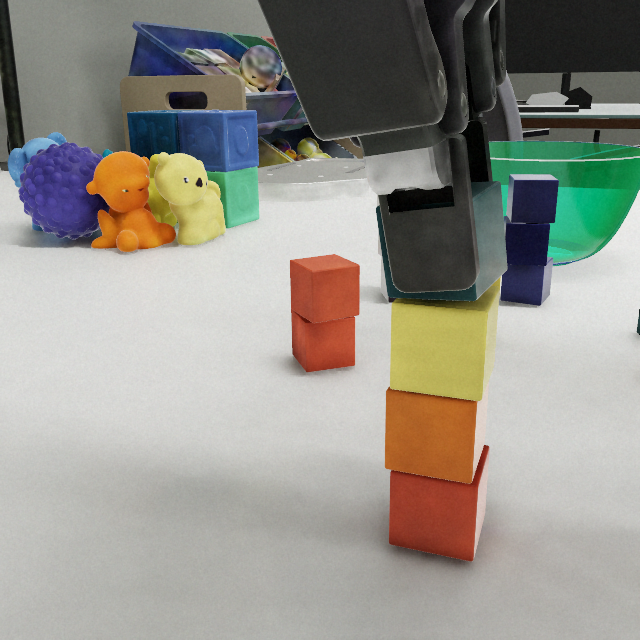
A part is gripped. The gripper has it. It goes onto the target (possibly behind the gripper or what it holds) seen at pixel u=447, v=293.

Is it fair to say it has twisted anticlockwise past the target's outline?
No

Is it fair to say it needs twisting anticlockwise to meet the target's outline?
Yes

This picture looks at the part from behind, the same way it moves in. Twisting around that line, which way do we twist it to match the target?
Counterclockwise.

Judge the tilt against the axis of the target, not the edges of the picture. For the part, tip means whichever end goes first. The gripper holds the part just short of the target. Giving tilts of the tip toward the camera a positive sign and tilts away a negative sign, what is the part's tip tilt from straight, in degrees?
-3°

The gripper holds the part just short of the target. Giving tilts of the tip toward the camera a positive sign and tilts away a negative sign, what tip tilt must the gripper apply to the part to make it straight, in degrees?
+3°

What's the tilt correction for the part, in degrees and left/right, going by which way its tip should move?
8° left

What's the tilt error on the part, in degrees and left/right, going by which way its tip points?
8° right

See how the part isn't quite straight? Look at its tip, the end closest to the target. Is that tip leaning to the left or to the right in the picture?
Right
